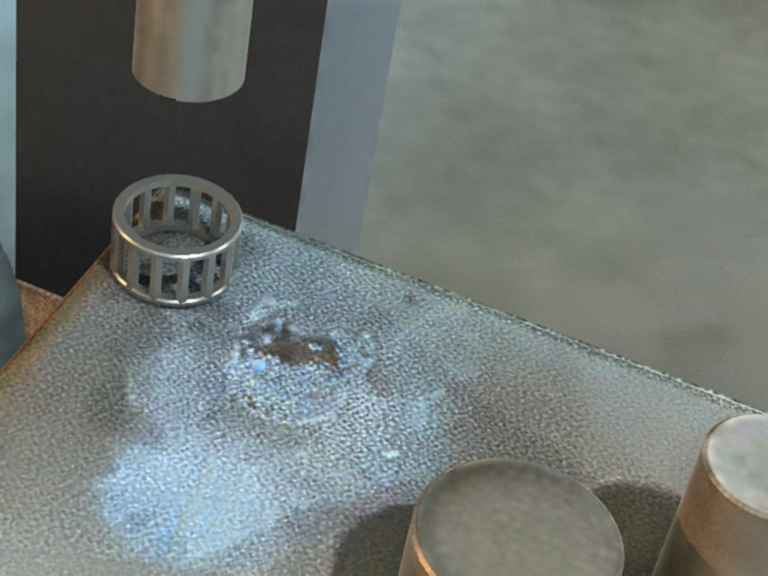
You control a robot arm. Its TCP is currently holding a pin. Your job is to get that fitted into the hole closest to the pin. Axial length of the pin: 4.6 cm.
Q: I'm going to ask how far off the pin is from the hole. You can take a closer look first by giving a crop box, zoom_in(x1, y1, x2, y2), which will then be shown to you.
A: zoom_in(0, 0, 450, 450)
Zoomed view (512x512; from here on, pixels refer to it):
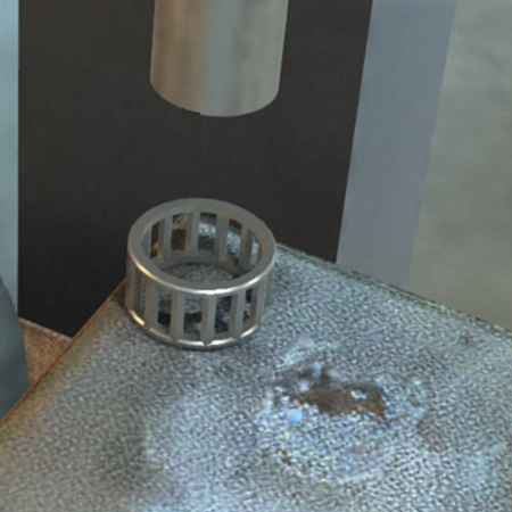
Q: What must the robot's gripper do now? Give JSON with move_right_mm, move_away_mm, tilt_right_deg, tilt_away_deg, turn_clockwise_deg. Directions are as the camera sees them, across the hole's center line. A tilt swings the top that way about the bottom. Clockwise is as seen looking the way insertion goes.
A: {"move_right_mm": 0.3, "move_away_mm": 2.2, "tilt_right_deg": 0, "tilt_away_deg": -4, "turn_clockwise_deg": 0}
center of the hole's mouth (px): [202, 243]
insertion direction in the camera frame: [-0.14, 0.74, 0.66]
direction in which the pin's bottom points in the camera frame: [-0.14, 0.79, 0.60]
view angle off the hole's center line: 50.4°
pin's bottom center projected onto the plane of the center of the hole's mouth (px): [200, 251]
